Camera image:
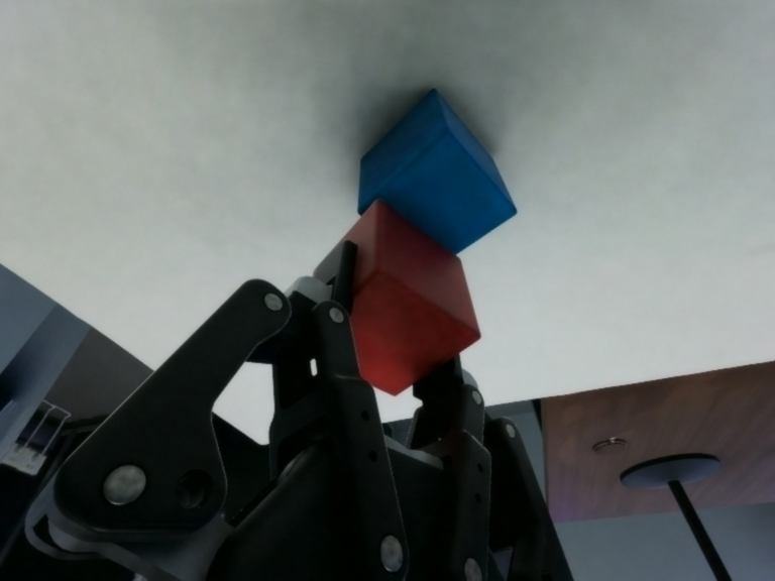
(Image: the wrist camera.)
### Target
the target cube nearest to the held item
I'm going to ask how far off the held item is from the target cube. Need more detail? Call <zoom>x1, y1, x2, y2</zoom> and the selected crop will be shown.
<zoom>160, 70, 550, 460</zoom>
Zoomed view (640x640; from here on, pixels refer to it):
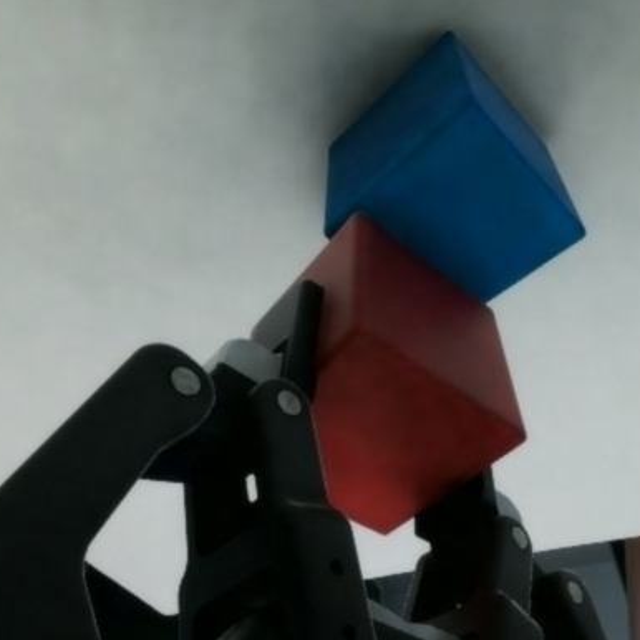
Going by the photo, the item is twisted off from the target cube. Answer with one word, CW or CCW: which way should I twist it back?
CW
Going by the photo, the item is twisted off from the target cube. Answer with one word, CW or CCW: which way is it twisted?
CCW
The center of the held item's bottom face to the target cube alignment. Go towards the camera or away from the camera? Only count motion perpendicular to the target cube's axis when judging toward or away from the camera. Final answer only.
Towards
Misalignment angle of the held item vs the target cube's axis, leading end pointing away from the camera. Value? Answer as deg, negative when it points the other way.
5
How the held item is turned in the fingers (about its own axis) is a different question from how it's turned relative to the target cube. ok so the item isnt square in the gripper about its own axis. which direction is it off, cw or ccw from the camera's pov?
ccw
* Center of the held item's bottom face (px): (371, 319)
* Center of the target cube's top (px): (456, 236)
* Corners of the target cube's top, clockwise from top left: (320, 236), (473, 100), (590, 236), (443, 335)
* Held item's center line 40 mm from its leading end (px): (372, 421)
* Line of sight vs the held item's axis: 37 degrees
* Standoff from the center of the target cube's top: 4 mm
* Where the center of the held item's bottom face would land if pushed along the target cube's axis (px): (371, 310)
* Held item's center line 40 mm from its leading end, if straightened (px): (374, 430)
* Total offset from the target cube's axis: 33 mm
